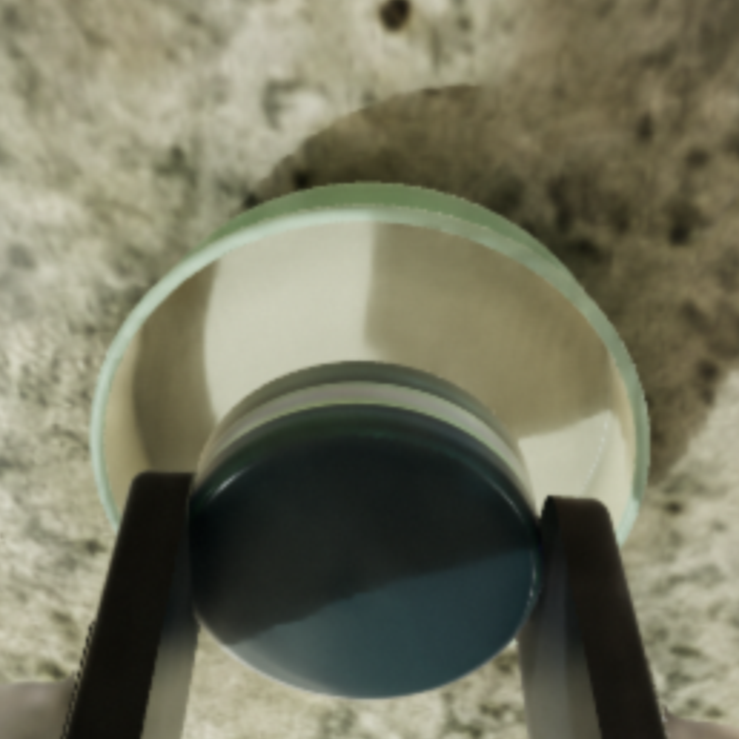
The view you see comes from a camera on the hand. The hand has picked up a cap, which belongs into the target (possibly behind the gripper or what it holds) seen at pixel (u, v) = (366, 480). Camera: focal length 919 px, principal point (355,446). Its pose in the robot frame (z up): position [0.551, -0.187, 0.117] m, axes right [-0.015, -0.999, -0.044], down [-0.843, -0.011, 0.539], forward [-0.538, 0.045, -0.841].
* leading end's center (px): (362,505)
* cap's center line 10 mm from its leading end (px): (359,561)
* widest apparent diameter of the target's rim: 534 px
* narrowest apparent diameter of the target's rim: 443 px
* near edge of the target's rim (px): (382,221)
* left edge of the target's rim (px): (101,464)
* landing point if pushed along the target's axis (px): (365,457)
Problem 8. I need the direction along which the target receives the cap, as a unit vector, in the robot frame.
[0.00, 0.00, -1.00]
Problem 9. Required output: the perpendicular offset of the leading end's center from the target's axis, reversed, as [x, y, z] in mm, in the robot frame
[-3.5, -0.1, 0.0]
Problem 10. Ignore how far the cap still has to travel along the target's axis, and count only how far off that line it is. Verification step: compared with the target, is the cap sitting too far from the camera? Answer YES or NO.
NO
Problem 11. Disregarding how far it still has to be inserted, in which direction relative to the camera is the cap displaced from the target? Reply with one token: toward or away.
toward
